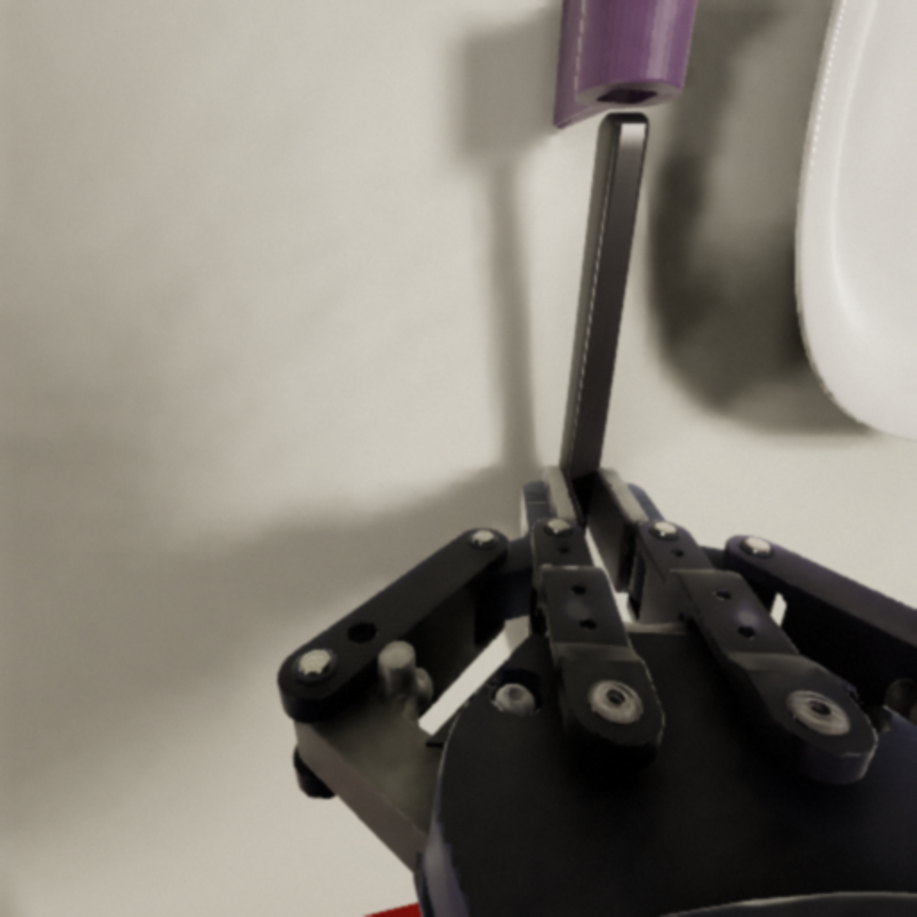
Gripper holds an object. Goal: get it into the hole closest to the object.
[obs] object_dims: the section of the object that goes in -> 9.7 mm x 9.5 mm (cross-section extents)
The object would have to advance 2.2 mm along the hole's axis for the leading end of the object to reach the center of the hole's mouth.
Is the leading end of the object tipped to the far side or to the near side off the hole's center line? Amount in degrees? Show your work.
If it were straight, the object would be seen about 79° from end-on
It's seen about 87° from end-on
Its rear end leans 87 - 79 = 8° to the far side, so its leading end points to the near side
Final answer: Near side, 8°

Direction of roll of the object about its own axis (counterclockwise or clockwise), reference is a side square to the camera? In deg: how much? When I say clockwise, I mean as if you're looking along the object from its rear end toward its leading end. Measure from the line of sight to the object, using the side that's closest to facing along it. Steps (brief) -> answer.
Across its leading end, its midline runs from (606, 111) to (644, 112)
Square to the camera, that would run from (604, 112) to (646, 111)
So it's rolled about 27° clockwise
Final answer: Clockwise, 27°

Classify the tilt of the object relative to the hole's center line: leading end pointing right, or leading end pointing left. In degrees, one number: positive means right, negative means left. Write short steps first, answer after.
Leading end at (625, 111)
50 mm back along its center line: (595, 333)
If it were straight, that would be at (596, 339)
The difference has a component of 1.9 px left
At about 3.85 px/mm, that's 1.9 / 3.85 = 0.5 mm
Its rear end leans asin(0.5 / 50) = 1° that way, so its leading end points right
Final answer: 1

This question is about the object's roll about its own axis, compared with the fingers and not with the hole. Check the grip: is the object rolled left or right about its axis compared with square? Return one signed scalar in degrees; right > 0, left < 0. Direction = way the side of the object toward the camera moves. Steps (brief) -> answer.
Across its leading end, its midline runs from (606, 111) to (644, 112)
Square in the fingers, that would run from (604, 112) to (646, 111)
So it's rolled about 15° right
Final answer: 15
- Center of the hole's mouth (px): (626, 96)
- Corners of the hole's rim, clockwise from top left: (592, 100), (616, 87), (663, 92), (635, 104)
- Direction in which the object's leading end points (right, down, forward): [-0.01, -0.85, -0.52]
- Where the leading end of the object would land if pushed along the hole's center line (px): (626, 100)
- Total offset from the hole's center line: 2.8 mm
